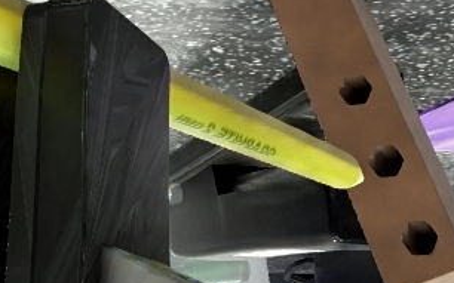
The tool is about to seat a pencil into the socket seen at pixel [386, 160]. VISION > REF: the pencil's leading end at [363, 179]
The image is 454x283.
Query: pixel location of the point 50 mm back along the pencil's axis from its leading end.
[293, 149]
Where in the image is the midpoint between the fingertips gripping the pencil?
[43, 35]
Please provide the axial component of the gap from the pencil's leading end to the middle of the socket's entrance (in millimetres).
23.8 mm
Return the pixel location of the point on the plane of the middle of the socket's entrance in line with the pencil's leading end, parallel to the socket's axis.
[386, 199]
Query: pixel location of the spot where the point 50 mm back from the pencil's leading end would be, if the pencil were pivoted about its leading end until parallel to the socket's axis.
[302, 126]
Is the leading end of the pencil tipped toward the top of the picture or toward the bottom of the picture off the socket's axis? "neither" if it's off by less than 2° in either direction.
up
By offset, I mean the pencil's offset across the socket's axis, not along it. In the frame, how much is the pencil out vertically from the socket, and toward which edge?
8.6 mm, toward the bottom edge
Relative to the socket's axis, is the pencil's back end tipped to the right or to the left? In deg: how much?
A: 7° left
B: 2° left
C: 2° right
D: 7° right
B
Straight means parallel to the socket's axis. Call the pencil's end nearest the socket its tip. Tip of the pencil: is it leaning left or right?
Right.
